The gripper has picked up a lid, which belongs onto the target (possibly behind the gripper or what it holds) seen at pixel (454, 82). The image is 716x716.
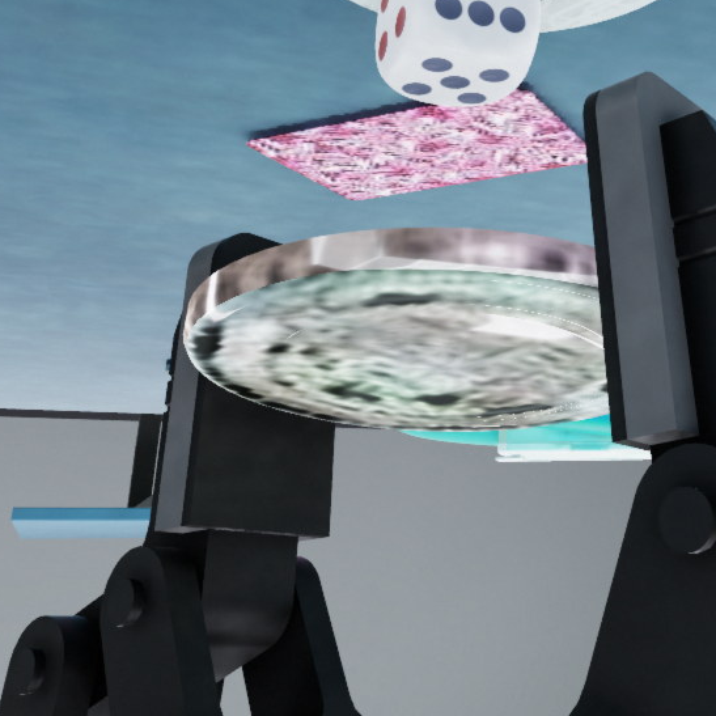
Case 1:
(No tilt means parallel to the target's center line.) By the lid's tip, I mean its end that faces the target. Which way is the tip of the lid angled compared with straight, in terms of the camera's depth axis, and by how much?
Away from the camera, 8°
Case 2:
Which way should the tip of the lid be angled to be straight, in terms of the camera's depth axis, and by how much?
Toward the camera, 8°
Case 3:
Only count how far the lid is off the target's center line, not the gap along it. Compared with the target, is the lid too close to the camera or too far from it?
Too far
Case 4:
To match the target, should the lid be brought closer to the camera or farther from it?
Closer
